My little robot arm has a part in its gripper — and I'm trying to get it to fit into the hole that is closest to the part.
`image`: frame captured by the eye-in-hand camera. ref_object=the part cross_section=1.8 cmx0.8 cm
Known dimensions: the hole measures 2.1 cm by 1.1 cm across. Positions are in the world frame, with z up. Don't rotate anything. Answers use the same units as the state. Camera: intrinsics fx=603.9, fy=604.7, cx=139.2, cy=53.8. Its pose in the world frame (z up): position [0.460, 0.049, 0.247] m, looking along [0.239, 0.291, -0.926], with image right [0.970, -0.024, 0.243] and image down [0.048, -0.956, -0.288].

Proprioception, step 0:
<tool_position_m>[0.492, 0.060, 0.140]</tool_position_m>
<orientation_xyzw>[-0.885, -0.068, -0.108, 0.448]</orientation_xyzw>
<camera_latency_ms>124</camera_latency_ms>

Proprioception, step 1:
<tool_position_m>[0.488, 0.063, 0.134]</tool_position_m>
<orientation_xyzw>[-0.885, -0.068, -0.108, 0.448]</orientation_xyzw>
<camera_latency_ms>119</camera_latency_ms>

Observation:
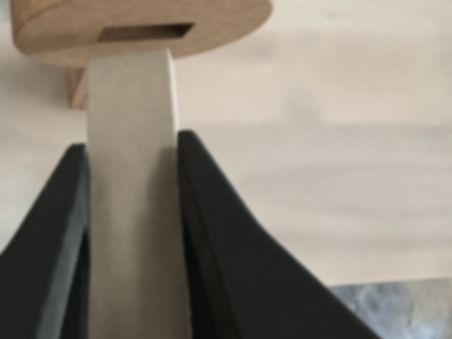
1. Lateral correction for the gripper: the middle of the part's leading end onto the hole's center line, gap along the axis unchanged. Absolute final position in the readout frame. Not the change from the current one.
[0.492, 0.063, 0.135]
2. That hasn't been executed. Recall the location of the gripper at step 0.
[0.492, 0.060, 0.140]
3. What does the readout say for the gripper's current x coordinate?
0.488 m
